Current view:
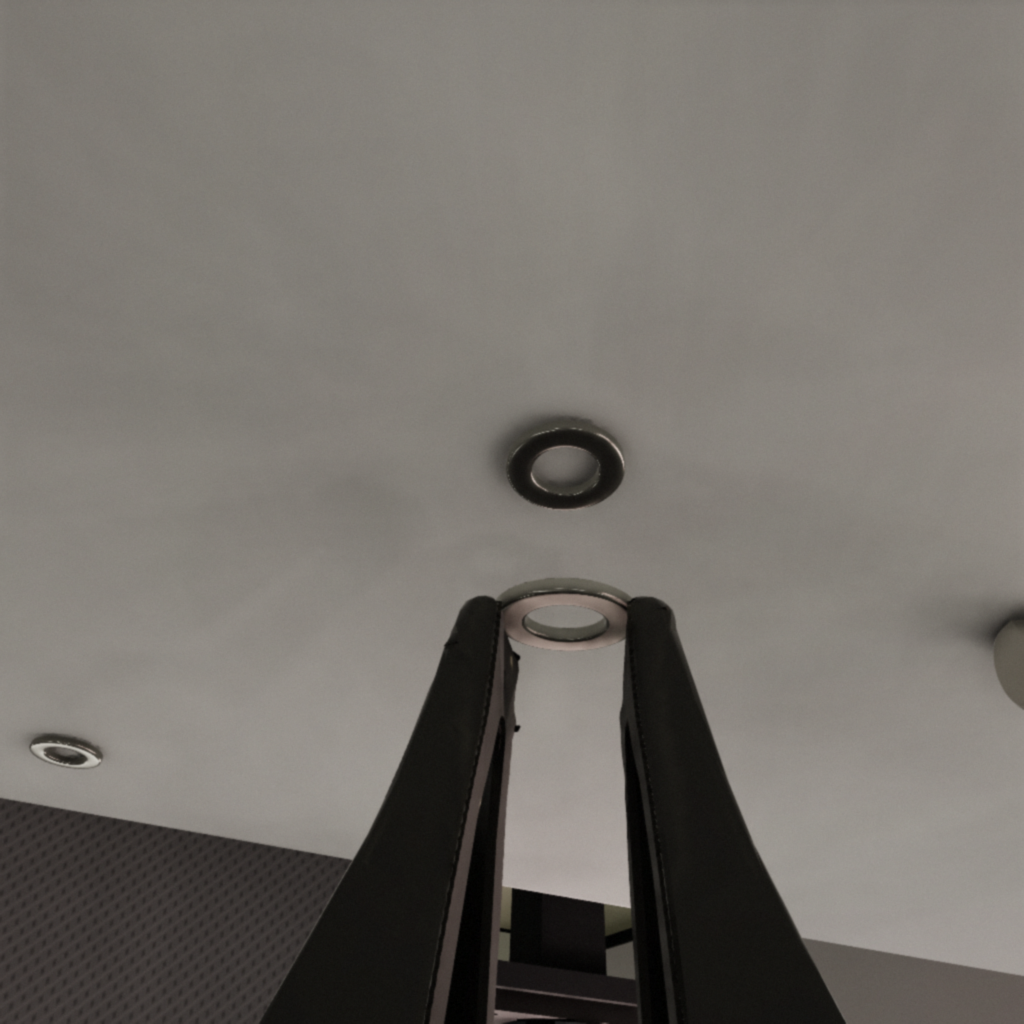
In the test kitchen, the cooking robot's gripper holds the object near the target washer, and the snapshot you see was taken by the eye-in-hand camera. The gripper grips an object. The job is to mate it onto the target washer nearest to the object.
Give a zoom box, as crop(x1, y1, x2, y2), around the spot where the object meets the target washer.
crop(260, 310, 720, 770)
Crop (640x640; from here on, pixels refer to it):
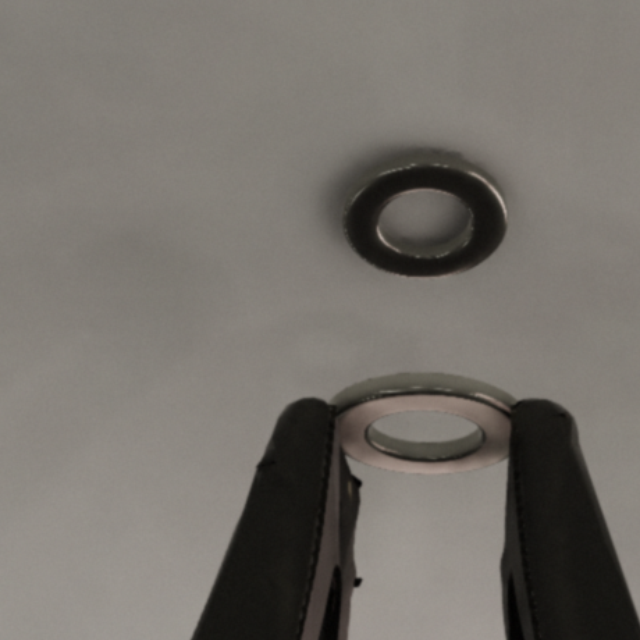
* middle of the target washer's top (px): [424, 226]
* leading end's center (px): [425, 418]
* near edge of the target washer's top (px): [424, 163]
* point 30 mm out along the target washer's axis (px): [428, 444]
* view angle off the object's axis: 65°
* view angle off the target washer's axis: 46°
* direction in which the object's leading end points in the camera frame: [0.05, -0.84, 0.54]
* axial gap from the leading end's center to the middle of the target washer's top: 28.8 mm
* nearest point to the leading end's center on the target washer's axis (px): [427, 433]
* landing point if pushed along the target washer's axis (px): [422, 210]

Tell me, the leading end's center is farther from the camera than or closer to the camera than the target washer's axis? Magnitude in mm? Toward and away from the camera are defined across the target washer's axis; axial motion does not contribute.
closer, 2.7 mm

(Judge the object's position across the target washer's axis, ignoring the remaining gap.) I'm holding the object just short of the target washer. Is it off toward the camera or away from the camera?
It's off toward the camera.

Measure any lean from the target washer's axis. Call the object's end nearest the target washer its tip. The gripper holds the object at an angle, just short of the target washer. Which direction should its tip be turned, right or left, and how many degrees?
Left, 2 degrees

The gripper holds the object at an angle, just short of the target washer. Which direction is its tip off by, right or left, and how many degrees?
Right, 2 degrees

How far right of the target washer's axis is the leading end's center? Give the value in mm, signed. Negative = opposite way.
-0.3

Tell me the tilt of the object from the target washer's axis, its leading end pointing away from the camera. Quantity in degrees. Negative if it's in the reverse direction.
-8

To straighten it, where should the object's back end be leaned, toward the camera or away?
It should be leaned toward the camera.
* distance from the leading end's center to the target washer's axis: 2.7 mm
